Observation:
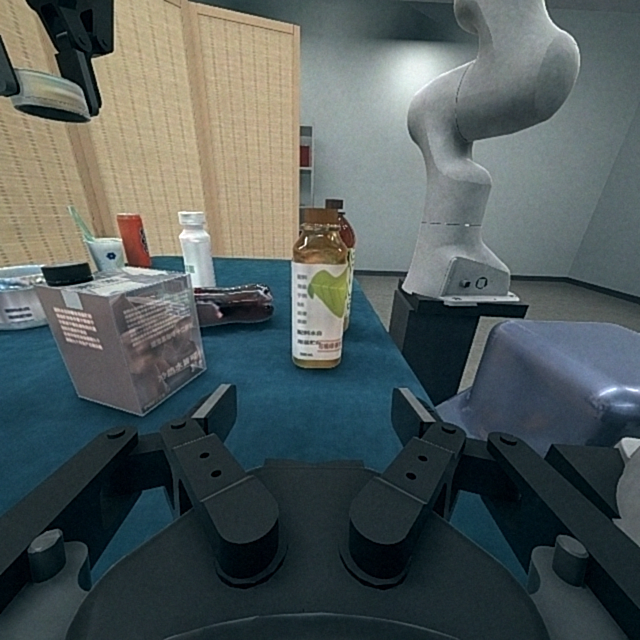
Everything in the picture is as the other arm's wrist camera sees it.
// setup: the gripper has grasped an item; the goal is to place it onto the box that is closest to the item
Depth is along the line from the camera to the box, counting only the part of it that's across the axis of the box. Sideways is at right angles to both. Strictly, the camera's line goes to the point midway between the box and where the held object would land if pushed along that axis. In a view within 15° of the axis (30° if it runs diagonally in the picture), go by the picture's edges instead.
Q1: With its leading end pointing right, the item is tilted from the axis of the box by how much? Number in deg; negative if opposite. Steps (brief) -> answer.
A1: Leading end at (54, 114)
10 mm back along its center line: (49, 97)
If it were straight, that would be at (49, 97)
The difference has a component of 0.3 px left
At about 2.0 px/mm, that's 0.3 / 2.0 = 0.2 mm
Its rear end leans asin(0.2 / 10) = 1° that way, so its leading end points right
=> 1

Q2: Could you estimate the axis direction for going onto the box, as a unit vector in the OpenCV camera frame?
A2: [-0.03, 0.92, 0.39]

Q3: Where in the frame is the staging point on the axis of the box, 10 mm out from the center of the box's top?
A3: (116, 267)

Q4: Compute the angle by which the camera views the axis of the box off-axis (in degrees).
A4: 78°

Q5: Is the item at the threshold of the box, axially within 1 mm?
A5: No

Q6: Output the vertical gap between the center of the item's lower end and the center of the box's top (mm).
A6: 119.6 mm

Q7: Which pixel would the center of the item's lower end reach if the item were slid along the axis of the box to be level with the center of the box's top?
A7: (103, 276)
